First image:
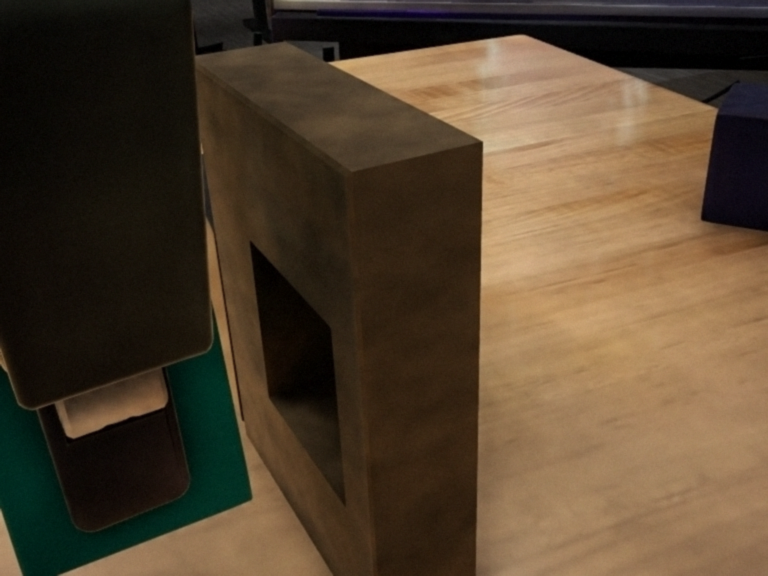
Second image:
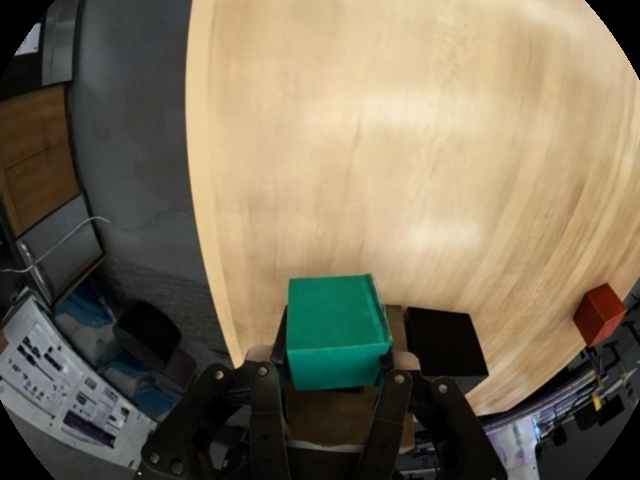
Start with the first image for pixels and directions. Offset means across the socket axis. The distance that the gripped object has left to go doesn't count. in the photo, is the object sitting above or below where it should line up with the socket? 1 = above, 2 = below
1
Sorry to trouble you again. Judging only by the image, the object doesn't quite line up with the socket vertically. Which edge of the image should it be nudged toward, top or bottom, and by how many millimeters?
Bottom, 6.9 mm
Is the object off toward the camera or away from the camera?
toward the camera
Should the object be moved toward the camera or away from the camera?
away from the camera
